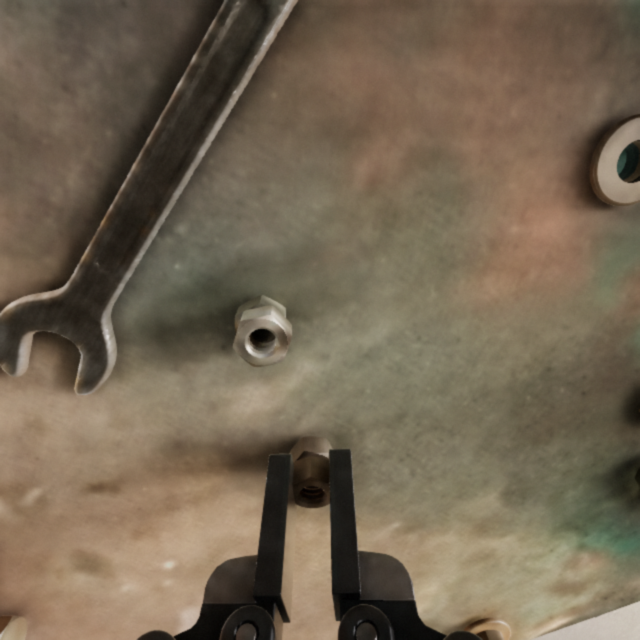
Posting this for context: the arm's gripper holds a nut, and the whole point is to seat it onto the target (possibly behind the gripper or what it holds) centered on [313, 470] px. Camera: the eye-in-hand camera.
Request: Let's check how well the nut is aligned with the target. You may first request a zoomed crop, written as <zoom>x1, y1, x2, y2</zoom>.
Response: <zoom>260, 420, 360, 520</zoom>
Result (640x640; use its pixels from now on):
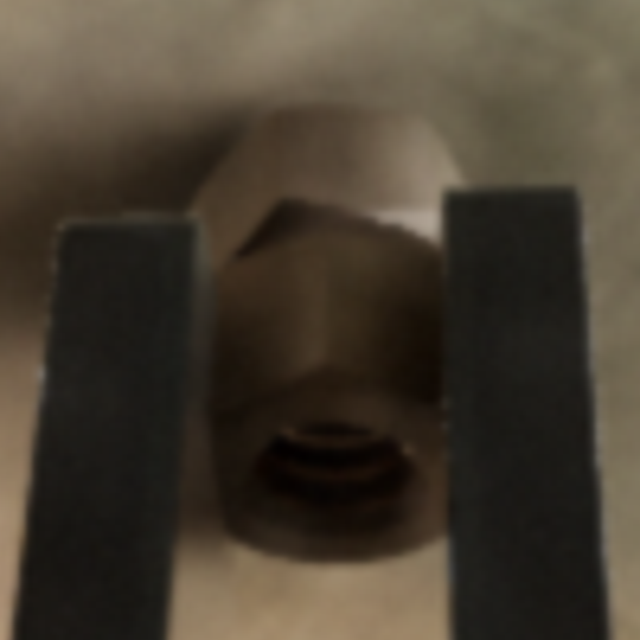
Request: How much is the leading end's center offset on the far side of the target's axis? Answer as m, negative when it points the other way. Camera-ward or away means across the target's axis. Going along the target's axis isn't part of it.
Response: -0.0033
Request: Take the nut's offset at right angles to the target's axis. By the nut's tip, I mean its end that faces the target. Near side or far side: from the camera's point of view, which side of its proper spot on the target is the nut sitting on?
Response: Near side
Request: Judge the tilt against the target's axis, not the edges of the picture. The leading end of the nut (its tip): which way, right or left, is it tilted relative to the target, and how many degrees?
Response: Right, 4°
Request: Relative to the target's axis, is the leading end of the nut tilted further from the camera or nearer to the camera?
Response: Nearer
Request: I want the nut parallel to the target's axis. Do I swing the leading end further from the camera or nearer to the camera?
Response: Further
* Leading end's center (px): (337, 324)
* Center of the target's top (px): (341, 322)
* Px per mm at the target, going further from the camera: 14.8
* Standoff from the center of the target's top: 0.0037 m
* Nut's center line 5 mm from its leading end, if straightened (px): (342, 398)
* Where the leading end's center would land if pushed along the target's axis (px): (334, 272)
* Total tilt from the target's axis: 12°
